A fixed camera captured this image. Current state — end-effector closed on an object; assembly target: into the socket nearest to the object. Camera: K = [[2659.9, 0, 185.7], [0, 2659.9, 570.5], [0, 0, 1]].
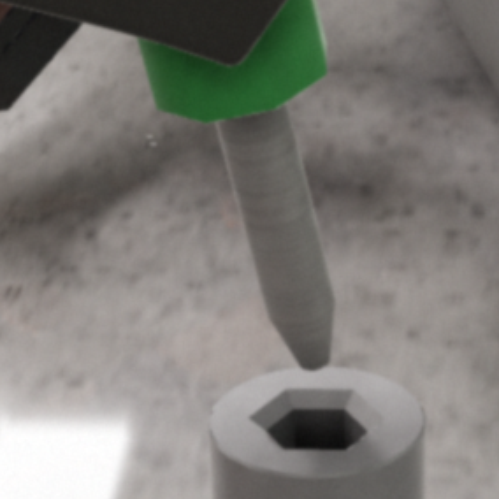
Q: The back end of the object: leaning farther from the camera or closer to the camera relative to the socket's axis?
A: Closer
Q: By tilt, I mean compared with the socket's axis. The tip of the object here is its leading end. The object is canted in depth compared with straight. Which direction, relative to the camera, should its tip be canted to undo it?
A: Toward the camera
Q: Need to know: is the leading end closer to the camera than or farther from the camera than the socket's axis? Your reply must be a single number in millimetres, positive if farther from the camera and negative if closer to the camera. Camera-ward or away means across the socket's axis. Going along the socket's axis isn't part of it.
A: 0.7
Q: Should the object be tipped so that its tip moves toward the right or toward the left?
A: Its tip should move toward the left.
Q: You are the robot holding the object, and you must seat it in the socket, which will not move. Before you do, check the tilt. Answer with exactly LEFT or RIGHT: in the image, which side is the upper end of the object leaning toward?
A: LEFT
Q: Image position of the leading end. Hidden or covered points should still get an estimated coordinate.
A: [315, 363]
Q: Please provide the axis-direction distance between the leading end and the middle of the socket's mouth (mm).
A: 5.9
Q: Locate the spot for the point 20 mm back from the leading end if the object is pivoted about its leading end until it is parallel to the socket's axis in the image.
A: [312, 180]
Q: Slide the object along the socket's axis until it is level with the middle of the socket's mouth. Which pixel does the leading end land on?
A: [316, 415]
